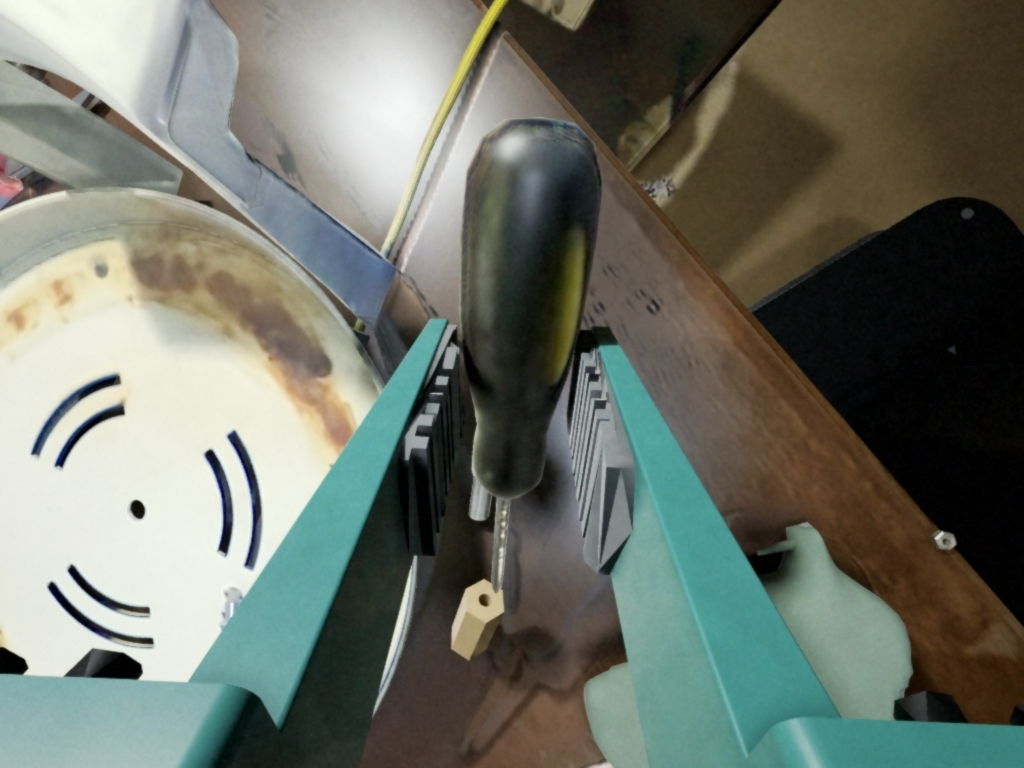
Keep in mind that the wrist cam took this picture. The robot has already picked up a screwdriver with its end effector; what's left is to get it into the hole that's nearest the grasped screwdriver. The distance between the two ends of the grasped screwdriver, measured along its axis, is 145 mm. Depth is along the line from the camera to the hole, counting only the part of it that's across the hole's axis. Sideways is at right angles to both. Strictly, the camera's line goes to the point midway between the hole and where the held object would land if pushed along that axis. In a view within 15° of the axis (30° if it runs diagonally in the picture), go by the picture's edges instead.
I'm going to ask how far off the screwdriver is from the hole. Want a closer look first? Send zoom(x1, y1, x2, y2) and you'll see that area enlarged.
zoom(440, 530, 570, 660)
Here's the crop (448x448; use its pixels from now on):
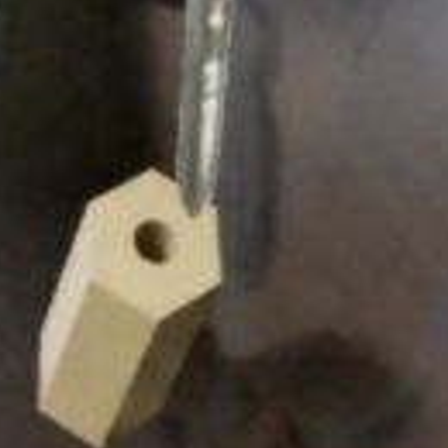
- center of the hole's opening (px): (155, 241)
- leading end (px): (193, 214)
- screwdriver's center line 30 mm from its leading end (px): (212, 32)
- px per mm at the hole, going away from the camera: 8.8
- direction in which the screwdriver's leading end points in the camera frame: [-0.08, 0.84, 0.54]
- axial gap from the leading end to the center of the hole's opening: 11.1 mm
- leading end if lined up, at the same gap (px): (177, 189)
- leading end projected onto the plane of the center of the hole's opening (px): (170, 266)
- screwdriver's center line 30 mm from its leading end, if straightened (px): (266, 48)
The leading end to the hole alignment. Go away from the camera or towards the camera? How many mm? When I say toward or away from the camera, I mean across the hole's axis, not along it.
away, 1.7 mm
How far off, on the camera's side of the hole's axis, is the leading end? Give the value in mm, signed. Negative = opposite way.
1.7
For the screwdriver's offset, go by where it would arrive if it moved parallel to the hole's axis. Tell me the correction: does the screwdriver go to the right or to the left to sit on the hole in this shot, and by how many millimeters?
To the left, 2.5 millimeters
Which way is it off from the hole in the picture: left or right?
Right
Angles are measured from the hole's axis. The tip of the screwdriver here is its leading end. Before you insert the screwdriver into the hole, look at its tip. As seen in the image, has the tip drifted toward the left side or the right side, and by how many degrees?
The right side, 10 degrees
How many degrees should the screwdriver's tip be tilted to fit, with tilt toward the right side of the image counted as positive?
-10°
